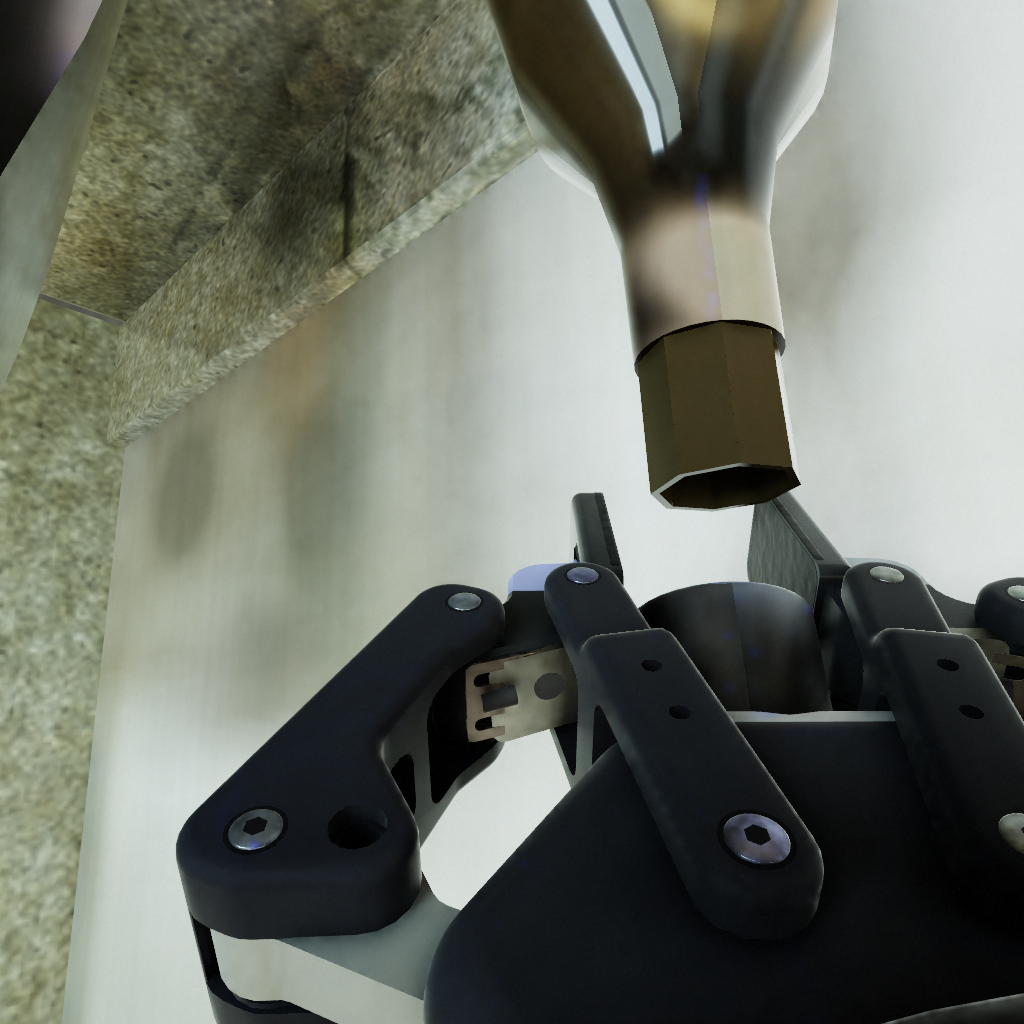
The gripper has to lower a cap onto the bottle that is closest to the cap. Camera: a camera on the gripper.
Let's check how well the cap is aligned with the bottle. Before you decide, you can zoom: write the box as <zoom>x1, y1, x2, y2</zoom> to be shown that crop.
<zoom>510, 400, 850, 740</zoom>
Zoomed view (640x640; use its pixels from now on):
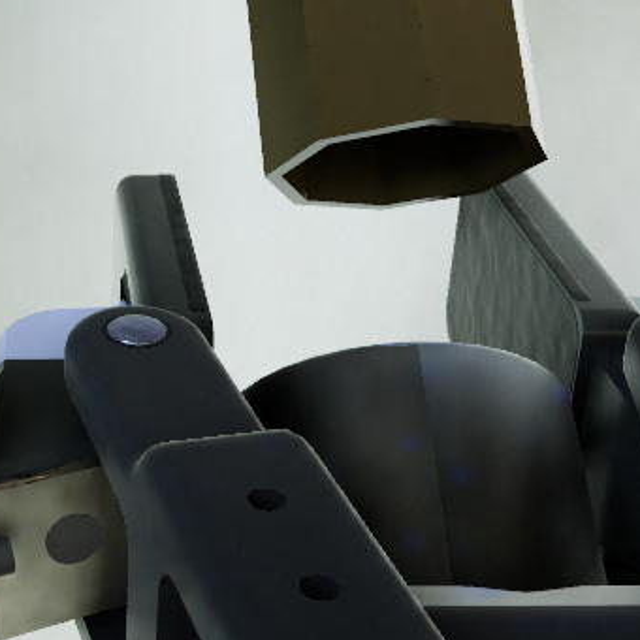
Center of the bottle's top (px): (405, 168)
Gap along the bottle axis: 21 mm
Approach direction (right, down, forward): [-0.04, -0.95, 0.30]
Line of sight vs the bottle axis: 72°
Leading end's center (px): (389, 408)
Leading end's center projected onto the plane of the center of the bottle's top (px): (362, 186)
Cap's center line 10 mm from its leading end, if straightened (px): (402, 519)

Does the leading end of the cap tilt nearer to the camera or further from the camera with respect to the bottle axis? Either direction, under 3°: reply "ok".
Further
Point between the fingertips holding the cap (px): (310, 244)
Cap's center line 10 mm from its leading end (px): (403, 514)

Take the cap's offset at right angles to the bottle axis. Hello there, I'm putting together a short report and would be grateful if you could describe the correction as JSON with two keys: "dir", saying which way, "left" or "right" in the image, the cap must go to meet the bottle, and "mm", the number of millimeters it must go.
{"dir": "right", "mm": 4}
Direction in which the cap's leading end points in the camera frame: [0.01, -0.86, 0.51]

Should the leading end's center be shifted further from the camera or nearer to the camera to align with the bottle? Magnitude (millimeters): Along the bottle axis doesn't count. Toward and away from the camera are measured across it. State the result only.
4 mm nearer

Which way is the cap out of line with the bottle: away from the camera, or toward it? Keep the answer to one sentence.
It is out of line away from the camera.
